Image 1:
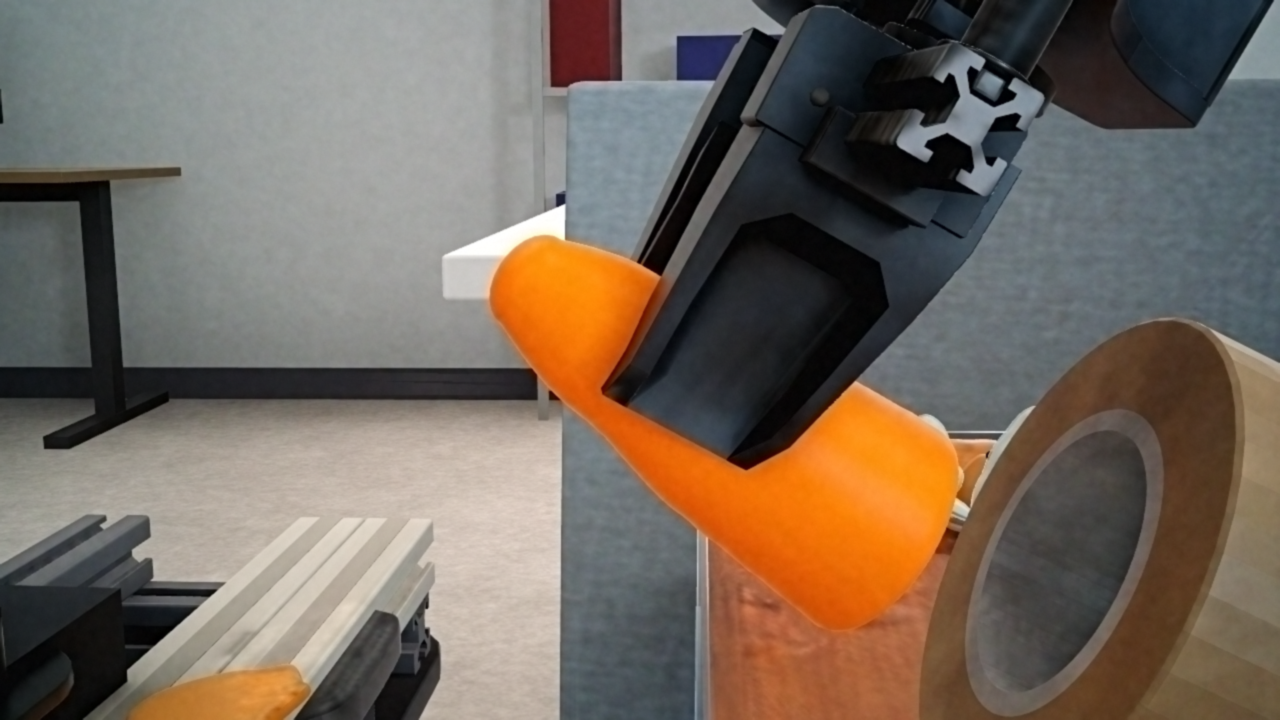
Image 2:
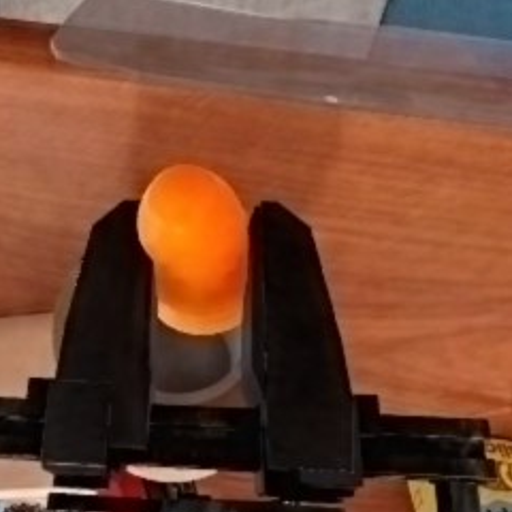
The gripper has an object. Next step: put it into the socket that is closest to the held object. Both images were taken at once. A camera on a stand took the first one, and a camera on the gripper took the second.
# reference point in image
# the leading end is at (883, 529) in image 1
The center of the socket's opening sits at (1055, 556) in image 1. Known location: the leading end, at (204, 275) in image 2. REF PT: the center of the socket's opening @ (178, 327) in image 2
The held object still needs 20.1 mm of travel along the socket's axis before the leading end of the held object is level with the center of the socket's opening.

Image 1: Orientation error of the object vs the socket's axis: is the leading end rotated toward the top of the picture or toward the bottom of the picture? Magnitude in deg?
down, 6°

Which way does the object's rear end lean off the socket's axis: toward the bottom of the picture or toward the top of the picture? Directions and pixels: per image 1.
up

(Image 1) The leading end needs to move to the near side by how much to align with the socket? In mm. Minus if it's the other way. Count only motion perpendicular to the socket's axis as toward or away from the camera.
6.6

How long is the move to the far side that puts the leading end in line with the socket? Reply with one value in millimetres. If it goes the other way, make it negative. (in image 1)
-6.6

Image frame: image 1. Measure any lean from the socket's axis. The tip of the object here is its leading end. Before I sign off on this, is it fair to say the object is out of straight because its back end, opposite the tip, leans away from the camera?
No

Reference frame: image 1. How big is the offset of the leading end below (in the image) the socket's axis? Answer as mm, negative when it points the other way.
6.4

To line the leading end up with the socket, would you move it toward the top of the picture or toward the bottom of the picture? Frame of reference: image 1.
up
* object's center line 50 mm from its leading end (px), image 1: (572, 335)
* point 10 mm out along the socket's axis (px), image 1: (987, 524)
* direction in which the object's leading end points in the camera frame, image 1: [0.82, 0.51, 0.26]
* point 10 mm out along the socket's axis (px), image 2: (179, 315)
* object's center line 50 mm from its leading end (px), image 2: (181, 203)
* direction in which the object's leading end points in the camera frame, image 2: [0.16, 0.32, 0.93]
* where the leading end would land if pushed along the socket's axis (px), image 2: (199, 303)
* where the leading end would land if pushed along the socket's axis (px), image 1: (1015, 591)

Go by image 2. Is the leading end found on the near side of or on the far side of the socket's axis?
far side
